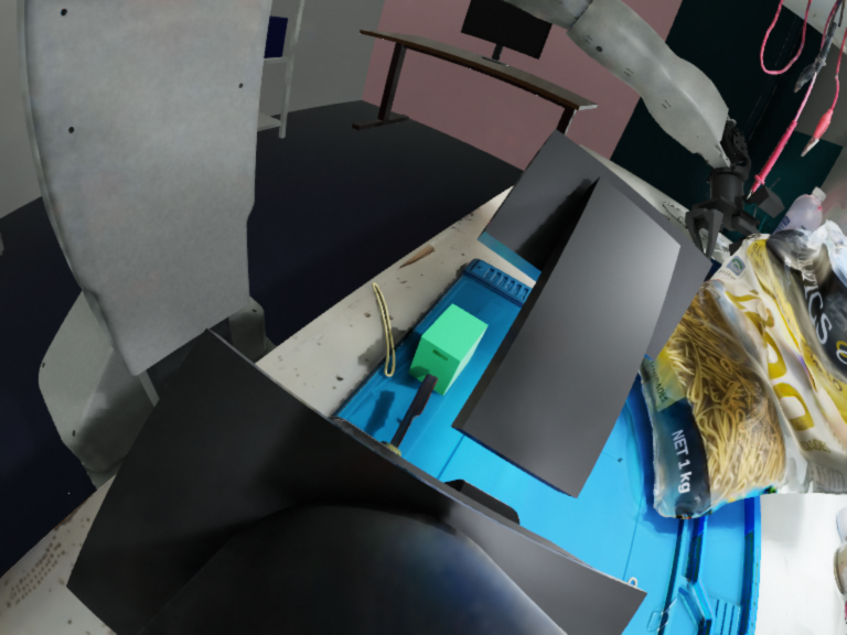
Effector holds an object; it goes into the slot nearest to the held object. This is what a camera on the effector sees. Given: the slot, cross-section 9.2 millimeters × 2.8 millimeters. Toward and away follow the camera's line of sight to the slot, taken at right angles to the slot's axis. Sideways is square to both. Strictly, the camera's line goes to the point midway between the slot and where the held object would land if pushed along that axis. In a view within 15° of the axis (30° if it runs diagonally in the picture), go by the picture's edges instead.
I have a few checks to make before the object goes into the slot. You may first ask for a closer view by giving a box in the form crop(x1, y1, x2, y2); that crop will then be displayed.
crop(360, 330, 480, 450)
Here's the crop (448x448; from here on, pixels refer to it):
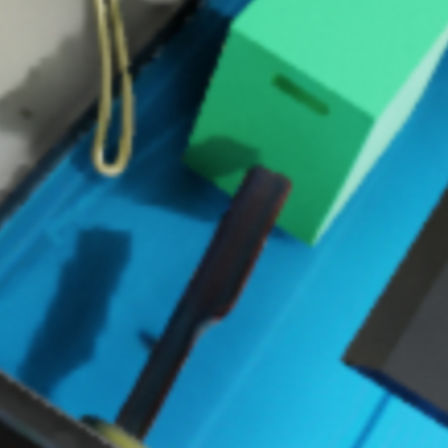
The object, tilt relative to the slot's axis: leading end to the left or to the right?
left
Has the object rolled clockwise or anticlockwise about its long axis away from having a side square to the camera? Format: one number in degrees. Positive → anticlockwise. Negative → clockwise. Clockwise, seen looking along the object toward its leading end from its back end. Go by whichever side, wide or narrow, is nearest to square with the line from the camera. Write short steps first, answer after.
Across its leading end, its midline runs from (256, 158) to (294, 183)
Square to the camera, that would run from (256, 160) to (295, 182)
So it's rolled about 7° clockwise
Final answer: -7
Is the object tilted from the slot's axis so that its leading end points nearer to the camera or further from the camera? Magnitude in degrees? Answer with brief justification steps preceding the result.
Leading end at (275, 171)
30 mm back along its center line: (173, 347)
If it were straight, that would be at (154, 318)
The difference has a component of 12.8 px further from the camera
At about 4.2 px/mm, that's 12.8 / 4.2 = 3.0 mm
Its back end leans asin(3.0 / 30) = 6° that way, so its leading end points nearer to the camera
Final answer: nearer, 6°
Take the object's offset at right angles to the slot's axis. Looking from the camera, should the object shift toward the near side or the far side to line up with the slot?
Near side
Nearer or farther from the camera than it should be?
farther
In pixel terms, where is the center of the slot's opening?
(299, 94)
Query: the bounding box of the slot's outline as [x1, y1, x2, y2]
[269, 71, 329, 116]
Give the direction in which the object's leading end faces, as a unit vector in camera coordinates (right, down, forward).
[0.43, -0.64, 0.63]
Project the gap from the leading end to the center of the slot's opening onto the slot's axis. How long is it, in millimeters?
9.1 mm
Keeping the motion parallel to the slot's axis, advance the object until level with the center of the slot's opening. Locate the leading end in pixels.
(307, 131)
